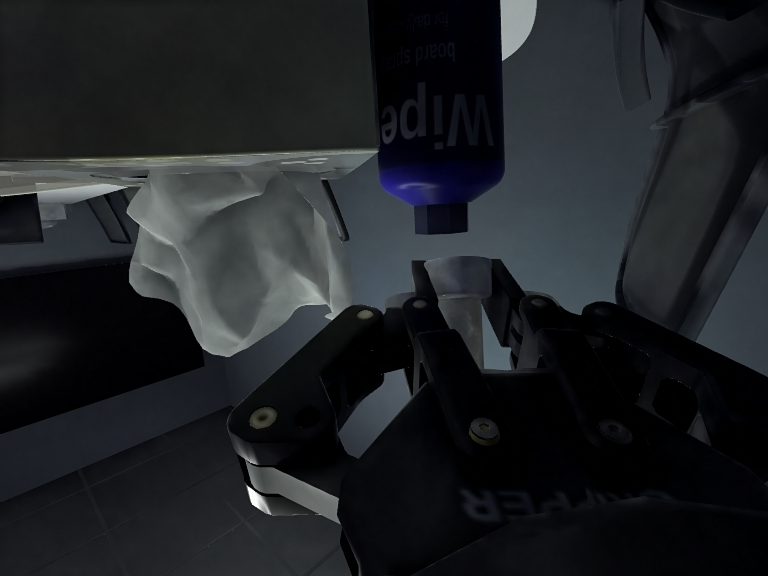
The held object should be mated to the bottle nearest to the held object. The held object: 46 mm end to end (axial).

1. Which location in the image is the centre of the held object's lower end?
(456, 262)

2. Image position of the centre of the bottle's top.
(442, 232)

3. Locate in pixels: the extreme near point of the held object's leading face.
(457, 255)

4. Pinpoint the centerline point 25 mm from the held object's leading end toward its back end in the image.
(459, 320)

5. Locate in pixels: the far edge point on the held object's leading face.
(456, 267)

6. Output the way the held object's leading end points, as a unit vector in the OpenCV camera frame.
[-0.02, -0.99, 0.12]

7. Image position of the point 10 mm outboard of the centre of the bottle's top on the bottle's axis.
(442, 255)

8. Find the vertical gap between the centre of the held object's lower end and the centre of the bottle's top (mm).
13.1 mm

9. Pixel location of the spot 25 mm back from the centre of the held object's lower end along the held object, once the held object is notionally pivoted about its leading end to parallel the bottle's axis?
(458, 318)

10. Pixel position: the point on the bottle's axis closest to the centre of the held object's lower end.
(442, 262)

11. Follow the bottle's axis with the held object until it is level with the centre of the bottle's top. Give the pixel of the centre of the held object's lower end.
(456, 231)

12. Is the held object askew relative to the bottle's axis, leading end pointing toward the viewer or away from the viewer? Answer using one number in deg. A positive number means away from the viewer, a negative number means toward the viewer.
19

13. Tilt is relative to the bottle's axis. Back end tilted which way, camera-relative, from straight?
Toward the camera.

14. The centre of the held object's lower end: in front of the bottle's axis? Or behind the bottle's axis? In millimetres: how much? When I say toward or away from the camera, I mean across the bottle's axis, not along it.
Hard to tell from this view: somewhere between 4.0 mm in front and 19.0 mm behind. I'd look again from closer, or from another side.

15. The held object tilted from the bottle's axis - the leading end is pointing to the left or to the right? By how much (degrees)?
left, 1°
